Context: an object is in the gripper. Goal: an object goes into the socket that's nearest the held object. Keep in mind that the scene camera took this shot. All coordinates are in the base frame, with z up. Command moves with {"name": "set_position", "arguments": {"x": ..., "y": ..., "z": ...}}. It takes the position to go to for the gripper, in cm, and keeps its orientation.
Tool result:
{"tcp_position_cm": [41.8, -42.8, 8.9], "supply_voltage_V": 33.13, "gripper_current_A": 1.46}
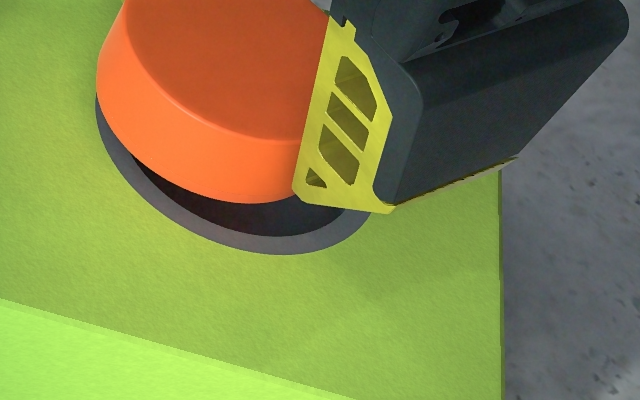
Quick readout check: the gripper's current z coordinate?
8.9 cm
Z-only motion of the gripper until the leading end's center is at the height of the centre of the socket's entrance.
{"name": "set_position", "arguments": {"x": 41.8, "y": -42.8, "z": 8.6}}
